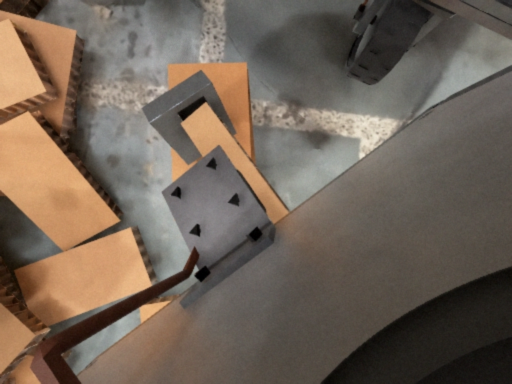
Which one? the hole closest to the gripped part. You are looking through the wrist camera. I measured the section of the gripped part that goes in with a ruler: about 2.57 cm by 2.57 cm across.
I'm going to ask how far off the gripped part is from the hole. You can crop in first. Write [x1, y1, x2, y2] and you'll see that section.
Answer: [120, 90, 220, 190]
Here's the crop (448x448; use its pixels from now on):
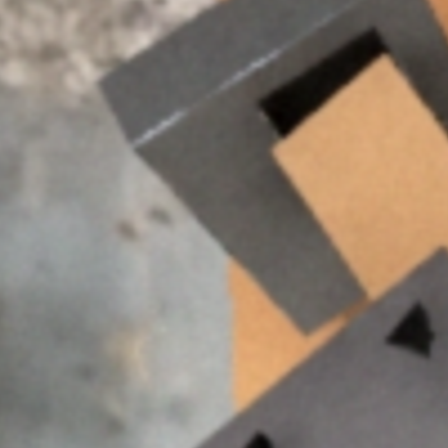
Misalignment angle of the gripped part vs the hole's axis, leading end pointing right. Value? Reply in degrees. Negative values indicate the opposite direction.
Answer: -1
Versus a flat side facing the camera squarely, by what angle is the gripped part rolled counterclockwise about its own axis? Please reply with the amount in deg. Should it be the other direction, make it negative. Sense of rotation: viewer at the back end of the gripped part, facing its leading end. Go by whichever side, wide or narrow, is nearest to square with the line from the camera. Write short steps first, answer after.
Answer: Across its leading end, its midline runs from [309, 180] to [418, 89]
Square to the camera, that would run from [305, 176] to [421, 94]
So it's rolled about 8° counterclockwise
Answer: 8
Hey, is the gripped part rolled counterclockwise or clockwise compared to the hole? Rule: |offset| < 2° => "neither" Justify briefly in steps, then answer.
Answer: Across its leading end, its midline runs from [309, 180] to [418, 89]
Matched to the hole, that would run from [304, 175] to [422, 95]
So it's rolled about 10° counterclockwise
Answer: Counterclockwise
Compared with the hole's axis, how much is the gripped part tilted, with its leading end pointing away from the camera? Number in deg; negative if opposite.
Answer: -12
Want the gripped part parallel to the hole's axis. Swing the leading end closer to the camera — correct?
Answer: No
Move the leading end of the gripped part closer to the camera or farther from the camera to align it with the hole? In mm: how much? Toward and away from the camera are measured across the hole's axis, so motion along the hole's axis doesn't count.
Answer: 0.3 mm closer
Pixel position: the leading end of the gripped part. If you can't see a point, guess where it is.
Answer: [363, 135]
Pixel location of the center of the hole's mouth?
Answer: [350, 115]
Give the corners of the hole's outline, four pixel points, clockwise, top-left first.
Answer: [252, 104], [380, 21], [438, 125], [323, 200]
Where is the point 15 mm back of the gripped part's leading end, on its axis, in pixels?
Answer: [405, 193]
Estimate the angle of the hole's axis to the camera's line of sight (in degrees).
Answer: 40
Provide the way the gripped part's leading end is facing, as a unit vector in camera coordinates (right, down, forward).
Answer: [-0.55, -0.77, 0.31]
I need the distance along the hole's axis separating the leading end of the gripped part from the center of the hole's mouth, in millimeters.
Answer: 5.8
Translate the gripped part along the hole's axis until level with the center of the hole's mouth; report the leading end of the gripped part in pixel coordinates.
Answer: [351, 117]
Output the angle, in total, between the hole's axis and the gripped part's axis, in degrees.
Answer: 12
